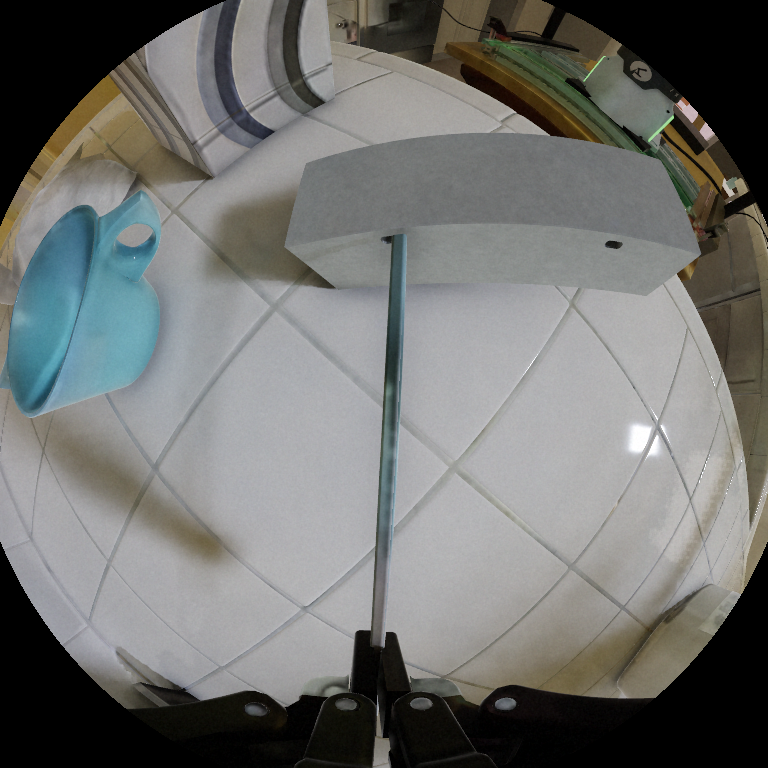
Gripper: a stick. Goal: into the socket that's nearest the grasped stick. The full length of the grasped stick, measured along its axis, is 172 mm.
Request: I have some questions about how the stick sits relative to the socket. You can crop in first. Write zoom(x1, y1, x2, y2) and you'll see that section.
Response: zoom(350, 200, 500, 350)
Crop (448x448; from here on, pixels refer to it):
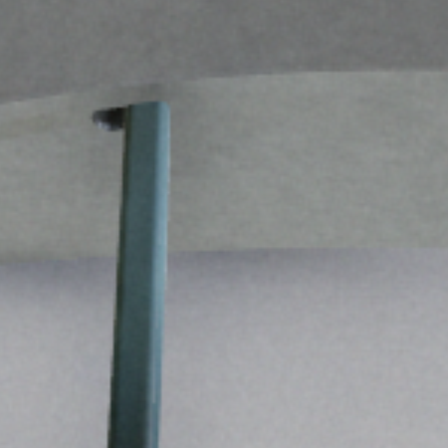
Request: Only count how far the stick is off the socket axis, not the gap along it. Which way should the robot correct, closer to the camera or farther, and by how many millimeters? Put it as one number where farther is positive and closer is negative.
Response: +5.1 mm
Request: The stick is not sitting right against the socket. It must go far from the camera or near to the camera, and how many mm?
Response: Far from the camera, by 5.1 mm.
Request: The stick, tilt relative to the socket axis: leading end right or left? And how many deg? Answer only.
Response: 0°
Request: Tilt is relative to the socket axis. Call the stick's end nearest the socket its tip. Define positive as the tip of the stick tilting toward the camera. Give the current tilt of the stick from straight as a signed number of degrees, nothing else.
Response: -3
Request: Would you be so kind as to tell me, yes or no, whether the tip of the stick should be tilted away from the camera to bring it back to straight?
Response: No
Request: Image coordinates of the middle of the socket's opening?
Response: [121, 118]
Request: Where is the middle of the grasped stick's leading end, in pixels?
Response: [147, 110]
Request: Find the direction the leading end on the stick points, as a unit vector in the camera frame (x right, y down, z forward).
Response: [0.05, -0.99, 0.12]
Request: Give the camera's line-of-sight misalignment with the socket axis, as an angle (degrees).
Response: 58°
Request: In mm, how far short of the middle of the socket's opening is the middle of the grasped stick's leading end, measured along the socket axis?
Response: 2.0 mm
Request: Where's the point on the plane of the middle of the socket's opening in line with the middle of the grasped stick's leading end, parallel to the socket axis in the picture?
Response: [148, 94]
